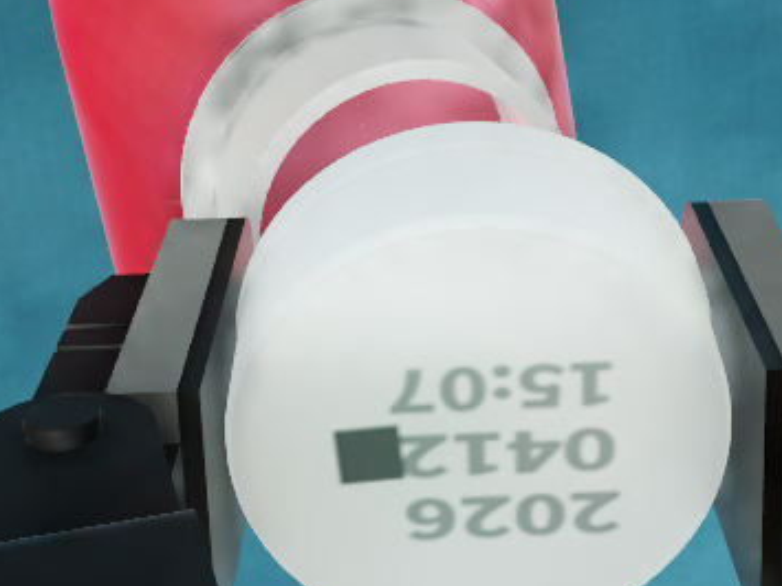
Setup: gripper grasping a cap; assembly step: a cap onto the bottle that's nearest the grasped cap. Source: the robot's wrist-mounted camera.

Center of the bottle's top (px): [415, 230]
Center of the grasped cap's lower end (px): [472, 331]
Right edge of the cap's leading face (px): [704, 334]
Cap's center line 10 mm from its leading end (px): [476, 398]
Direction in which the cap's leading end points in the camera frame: [-0.04, -0.40, 0.91]
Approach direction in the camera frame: [-0.28, -0.26, 0.92]
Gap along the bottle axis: 18.9 mm
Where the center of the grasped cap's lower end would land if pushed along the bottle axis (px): [418, 252]
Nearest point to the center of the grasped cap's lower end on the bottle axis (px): [468, 307]
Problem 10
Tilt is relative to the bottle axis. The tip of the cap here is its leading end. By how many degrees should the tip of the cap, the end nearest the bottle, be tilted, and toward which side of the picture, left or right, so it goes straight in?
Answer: 13.7° to the left
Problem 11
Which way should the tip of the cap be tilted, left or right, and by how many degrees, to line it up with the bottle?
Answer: Left, 13.7 degrees
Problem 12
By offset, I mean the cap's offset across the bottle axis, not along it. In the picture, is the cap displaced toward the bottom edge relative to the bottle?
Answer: Yes
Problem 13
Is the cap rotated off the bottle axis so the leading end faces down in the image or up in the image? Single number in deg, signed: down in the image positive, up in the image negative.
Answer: -7.7
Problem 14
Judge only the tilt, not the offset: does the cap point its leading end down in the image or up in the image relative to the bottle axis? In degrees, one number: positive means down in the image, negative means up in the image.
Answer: -7.7
